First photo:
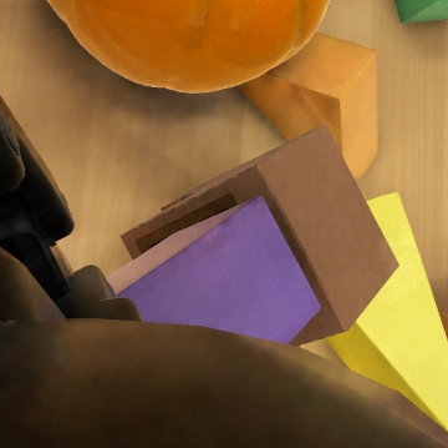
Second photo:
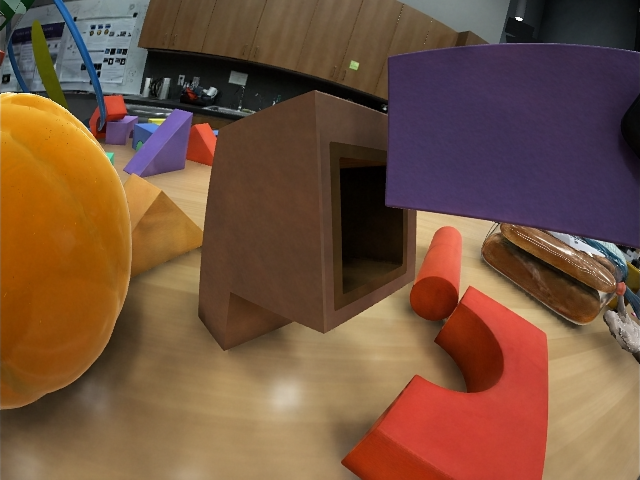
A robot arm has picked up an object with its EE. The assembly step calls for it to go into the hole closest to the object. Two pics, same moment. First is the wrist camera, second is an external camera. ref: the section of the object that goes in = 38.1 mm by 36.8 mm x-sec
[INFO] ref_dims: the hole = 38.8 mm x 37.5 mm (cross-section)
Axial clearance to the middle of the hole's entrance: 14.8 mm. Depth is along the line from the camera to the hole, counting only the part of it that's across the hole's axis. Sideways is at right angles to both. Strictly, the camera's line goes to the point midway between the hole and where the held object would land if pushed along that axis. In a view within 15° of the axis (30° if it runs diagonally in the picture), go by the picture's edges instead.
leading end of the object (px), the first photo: (244, 268)
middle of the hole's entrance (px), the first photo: (211, 277)
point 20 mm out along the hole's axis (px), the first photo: (179, 302)
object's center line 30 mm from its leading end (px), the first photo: (186, 316)
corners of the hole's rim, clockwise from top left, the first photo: (146, 246), (227, 207), (282, 310), (197, 339)
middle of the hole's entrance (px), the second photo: (377, 221)
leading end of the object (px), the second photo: (415, 139)
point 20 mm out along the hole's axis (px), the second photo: (435, 225)
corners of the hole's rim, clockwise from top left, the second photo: (338, 157), (402, 164), (402, 265), (342, 294)
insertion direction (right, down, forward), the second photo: [-0.73, -0.10, 0.68]
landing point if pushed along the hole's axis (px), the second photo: (373, 143)
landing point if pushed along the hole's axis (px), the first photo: (266, 250)

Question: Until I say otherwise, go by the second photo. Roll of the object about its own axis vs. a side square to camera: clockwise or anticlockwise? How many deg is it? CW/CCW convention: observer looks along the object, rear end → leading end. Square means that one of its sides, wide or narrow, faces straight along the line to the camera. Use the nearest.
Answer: clockwise, 9°

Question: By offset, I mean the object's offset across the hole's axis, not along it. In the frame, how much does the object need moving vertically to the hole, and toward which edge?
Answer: 24.9 mm, toward the bottom edge

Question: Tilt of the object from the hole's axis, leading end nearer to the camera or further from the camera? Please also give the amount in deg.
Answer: nearer, 1°

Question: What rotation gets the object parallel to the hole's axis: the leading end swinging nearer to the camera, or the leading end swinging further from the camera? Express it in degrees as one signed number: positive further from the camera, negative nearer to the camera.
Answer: +1

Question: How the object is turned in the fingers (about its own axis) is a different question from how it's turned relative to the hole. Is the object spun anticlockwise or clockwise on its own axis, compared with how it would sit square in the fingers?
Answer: anticlockwise

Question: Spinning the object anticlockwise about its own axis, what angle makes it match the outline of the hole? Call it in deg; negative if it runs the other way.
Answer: +1

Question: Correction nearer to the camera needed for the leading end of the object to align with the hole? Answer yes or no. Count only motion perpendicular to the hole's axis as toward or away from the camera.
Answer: no

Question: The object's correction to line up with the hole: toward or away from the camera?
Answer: Away

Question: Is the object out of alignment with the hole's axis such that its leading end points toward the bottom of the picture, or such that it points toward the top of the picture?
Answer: up

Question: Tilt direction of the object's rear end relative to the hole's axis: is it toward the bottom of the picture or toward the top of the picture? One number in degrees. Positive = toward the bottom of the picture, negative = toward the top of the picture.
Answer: +4

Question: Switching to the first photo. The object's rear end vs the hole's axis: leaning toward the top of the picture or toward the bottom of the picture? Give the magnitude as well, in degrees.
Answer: 0°
